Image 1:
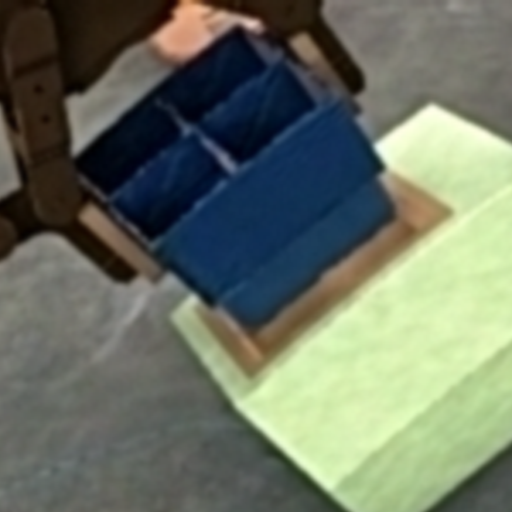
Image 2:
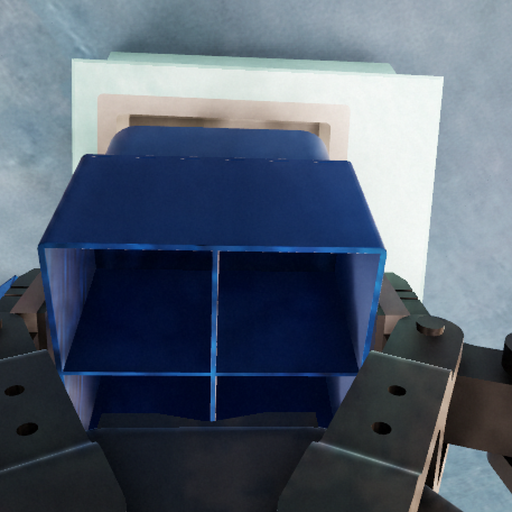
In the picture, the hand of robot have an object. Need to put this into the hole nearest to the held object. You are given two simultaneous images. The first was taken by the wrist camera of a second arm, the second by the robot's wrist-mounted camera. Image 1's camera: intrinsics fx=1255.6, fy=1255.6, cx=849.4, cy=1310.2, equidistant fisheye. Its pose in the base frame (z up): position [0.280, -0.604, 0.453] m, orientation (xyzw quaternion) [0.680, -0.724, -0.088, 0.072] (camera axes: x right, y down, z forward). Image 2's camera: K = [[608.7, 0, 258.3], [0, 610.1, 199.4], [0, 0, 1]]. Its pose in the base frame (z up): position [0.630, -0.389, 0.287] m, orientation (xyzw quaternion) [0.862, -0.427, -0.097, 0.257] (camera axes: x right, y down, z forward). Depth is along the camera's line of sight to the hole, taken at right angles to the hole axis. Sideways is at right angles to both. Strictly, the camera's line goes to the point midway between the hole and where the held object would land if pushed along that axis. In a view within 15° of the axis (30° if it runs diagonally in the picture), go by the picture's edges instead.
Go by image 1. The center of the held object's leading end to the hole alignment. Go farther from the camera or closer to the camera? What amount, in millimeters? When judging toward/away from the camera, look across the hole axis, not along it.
3.1 mm closer
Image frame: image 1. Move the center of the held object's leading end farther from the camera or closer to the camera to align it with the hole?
Closer
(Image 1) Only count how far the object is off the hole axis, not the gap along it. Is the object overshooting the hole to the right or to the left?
left
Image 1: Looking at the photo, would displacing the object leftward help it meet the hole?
No
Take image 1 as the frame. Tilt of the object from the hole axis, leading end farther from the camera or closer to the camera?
Farther
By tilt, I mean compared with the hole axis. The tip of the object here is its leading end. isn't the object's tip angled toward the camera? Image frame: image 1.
no
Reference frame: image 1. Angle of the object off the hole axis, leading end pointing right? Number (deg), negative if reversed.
-1.5
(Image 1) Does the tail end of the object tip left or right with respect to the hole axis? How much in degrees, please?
1.5 degrees right
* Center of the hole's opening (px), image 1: (313, 259)
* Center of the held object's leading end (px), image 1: (282, 230)
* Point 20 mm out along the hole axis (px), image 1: (277, 221)
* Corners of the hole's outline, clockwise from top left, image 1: (208, 300), (363, 172), (434, 219), (259, 361)
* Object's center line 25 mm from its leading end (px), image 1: (246, 188)
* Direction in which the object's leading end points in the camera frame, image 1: [0.05, -0.20, 0.98]
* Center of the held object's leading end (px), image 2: (218, 223)
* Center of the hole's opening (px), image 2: (221, 223)
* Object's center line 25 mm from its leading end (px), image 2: (216, 274)
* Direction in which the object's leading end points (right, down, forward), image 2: [-0.04, -0.49, 0.87]
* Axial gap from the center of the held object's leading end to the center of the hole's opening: 14.9 mm
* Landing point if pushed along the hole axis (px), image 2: (219, 213)
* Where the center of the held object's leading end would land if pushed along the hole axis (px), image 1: (308, 258)
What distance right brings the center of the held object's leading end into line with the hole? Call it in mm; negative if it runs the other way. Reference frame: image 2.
0.6
